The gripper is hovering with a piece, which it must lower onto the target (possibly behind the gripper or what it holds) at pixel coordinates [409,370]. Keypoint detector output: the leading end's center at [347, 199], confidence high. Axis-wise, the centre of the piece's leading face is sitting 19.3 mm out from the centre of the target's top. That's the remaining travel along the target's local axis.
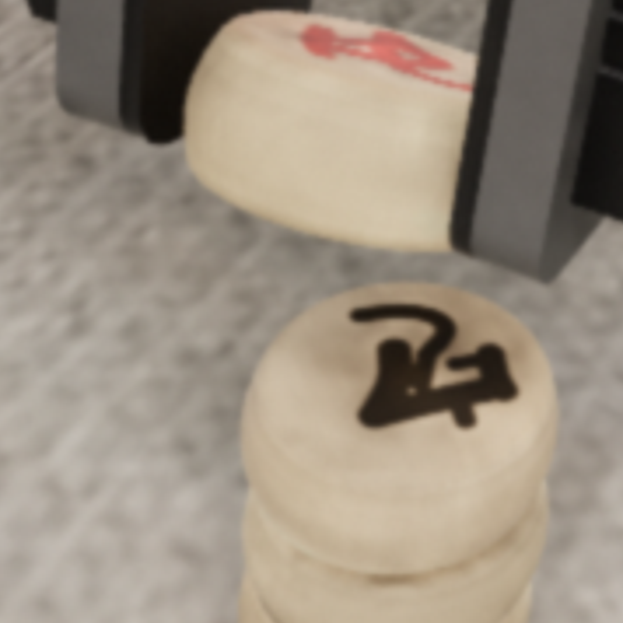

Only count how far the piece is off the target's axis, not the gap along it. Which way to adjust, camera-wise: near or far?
Far.

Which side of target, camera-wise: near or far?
Near.

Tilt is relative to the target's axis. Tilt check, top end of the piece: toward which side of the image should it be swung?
Left

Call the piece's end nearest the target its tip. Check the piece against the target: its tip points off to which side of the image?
Left

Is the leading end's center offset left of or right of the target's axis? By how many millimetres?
6.0 mm left

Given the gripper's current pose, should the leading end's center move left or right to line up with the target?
right

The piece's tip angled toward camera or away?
toward

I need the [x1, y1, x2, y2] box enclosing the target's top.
[258, 275, 553, 482]

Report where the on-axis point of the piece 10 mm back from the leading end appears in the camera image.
[384, 70]

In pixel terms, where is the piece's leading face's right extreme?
[505, 234]

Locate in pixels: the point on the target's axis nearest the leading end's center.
[431, 183]
